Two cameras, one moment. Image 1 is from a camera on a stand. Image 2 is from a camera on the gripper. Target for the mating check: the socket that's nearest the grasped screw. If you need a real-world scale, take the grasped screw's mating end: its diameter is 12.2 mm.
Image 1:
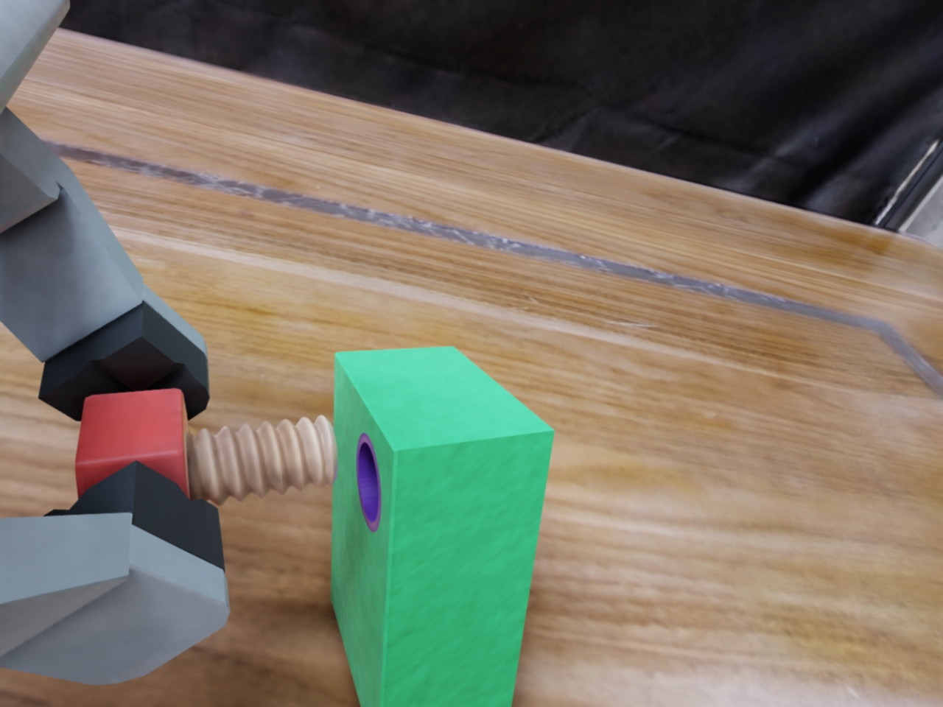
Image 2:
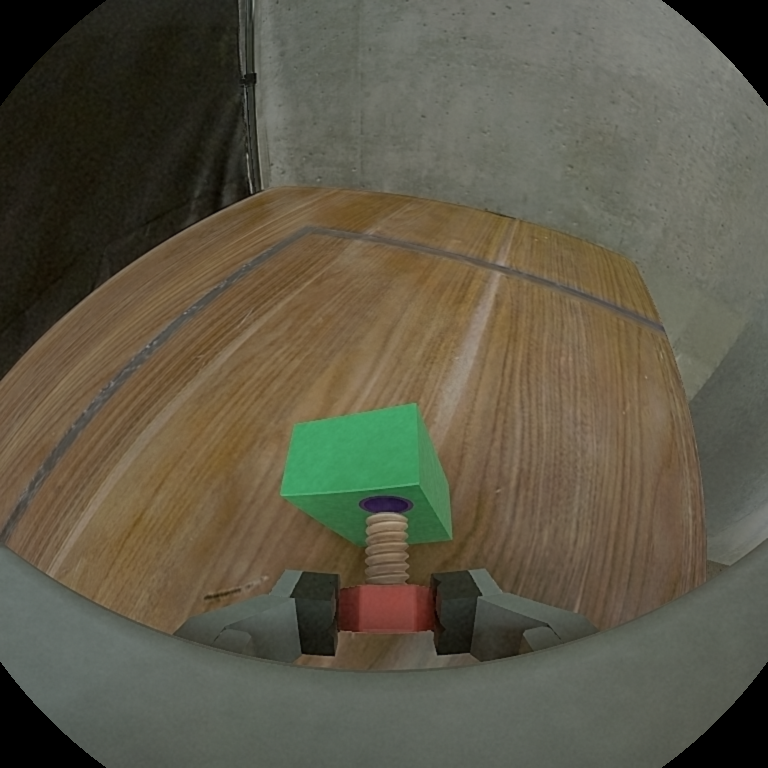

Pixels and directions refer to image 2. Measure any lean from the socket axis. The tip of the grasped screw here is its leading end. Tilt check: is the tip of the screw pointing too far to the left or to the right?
left
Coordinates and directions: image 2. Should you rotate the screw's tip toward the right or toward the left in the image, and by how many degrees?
Toward the right, 2°
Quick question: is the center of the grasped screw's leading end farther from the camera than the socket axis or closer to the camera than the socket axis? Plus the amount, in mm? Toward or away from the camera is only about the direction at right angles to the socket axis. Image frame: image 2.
closer, 10 mm
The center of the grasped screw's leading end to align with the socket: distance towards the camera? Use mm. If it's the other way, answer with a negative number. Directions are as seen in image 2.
-10
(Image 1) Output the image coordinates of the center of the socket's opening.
(367, 481)
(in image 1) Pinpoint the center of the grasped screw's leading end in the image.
(331, 450)
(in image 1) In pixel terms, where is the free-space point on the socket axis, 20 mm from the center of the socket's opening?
(251, 499)
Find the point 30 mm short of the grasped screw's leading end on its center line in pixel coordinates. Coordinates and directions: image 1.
(122, 480)
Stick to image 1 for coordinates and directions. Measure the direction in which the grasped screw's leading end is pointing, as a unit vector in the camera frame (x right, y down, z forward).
[0.90, -0.07, 0.44]
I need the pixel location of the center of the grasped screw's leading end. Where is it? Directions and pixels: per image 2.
(386, 517)
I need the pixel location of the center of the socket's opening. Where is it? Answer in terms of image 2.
(386, 505)
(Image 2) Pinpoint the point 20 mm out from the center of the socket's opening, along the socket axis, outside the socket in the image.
(384, 564)
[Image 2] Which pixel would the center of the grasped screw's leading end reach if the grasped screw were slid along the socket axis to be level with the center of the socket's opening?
(387, 494)
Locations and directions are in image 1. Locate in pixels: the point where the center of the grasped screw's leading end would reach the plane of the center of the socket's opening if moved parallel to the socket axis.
(374, 445)
